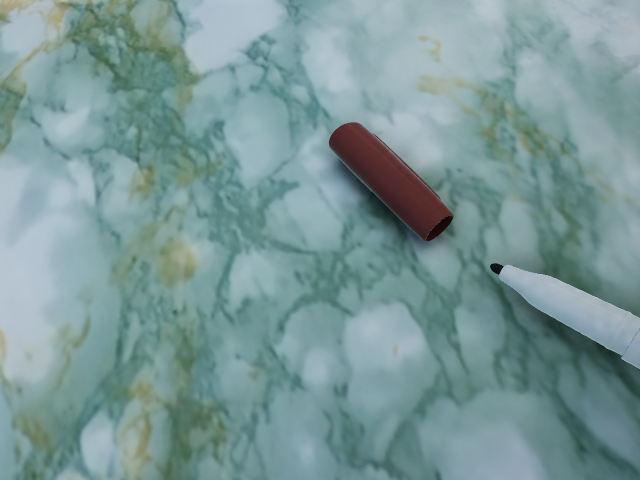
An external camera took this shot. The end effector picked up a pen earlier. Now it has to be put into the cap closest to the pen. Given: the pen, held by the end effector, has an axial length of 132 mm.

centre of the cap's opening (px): (439, 228)
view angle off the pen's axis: 75°
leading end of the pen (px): (490, 265)
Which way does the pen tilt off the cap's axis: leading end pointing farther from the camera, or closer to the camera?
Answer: farther
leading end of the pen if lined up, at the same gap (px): (483, 272)
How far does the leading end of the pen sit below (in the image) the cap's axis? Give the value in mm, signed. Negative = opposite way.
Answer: -2.4
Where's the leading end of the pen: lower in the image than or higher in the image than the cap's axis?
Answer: higher
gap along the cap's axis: 16.2 mm
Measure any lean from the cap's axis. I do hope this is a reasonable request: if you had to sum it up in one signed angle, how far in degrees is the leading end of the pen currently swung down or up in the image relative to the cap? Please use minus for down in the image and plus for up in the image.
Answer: -17°
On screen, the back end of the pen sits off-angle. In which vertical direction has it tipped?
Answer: Up
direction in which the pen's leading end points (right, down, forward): [-0.69, -0.43, 0.57]
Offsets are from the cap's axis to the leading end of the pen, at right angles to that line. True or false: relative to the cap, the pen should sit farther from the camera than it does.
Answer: True
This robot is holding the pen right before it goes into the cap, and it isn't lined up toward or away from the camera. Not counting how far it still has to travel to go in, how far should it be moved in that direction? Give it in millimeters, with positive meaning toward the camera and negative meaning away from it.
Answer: -1.7 mm
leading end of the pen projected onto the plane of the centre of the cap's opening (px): (444, 221)
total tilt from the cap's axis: 19°
